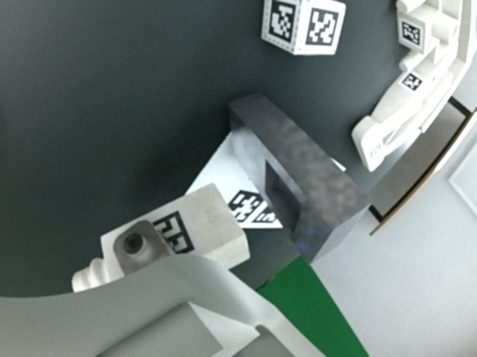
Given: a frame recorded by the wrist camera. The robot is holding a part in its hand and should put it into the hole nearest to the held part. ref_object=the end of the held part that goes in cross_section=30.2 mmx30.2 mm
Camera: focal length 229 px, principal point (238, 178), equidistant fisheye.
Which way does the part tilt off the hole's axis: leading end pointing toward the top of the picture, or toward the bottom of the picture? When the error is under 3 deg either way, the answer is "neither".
neither

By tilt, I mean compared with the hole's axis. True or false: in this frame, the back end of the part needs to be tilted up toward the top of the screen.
True

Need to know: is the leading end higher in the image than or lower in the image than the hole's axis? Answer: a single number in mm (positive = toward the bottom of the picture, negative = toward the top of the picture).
0

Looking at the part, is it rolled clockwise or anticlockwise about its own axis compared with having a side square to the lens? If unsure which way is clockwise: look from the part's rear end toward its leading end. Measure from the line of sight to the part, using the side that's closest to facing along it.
Anticlockwise

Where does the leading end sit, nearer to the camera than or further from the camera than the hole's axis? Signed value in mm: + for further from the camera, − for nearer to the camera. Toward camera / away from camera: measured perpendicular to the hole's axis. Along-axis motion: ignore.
-9

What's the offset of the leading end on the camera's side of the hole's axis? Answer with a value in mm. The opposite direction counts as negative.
9

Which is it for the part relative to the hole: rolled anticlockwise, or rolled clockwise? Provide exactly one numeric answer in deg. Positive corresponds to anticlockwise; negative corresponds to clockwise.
0
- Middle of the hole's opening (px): (280, 198)
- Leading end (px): (232, 221)
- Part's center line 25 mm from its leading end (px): (184, 245)
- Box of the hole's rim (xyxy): [264, 158, 302, 234]
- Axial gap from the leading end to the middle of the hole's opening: 29 mm
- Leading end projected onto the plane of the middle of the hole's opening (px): (285, 195)
